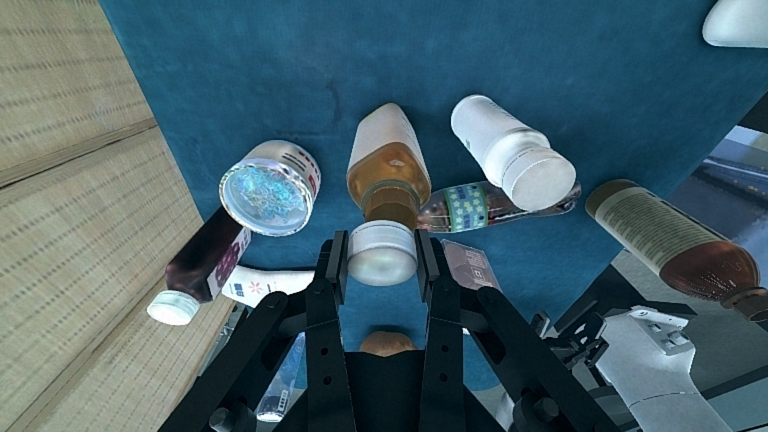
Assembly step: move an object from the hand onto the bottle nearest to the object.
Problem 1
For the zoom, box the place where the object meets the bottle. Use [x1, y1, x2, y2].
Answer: [310, 170, 430, 290]
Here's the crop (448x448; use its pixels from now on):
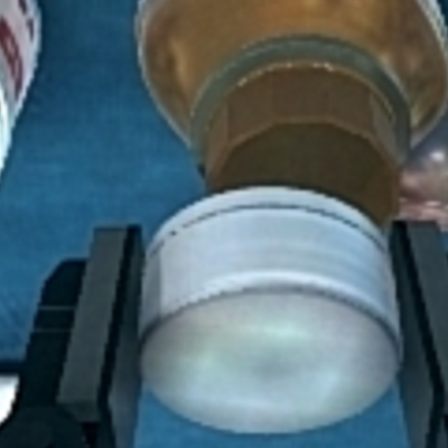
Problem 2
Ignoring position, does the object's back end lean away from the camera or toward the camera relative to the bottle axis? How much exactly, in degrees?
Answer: Away, 7°
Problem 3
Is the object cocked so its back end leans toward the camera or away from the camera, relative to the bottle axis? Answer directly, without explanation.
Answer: Away
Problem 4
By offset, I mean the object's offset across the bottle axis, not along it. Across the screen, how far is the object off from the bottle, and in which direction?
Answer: 6.6 mm to the left
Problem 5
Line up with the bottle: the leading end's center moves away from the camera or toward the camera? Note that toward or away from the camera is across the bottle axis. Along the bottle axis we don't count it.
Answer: Toward
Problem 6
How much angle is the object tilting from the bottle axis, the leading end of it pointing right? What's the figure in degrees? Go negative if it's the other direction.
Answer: 0
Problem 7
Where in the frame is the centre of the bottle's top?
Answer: [304, 195]
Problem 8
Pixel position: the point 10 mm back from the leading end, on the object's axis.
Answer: [269, 322]
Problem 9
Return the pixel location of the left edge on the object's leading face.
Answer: [145, 276]
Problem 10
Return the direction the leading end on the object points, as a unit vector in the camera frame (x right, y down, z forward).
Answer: [-0.02, -0.71, 0.71]
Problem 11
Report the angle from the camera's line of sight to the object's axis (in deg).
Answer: 51°
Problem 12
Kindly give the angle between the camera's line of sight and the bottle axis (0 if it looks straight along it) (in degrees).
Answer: 39°
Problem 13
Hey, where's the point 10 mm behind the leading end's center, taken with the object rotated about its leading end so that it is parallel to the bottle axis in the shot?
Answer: [268, 316]
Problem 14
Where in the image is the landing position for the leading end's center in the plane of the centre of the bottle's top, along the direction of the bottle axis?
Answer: [268, 212]
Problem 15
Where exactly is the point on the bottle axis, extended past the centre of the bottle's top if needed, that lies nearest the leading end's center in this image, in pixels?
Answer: [307, 254]
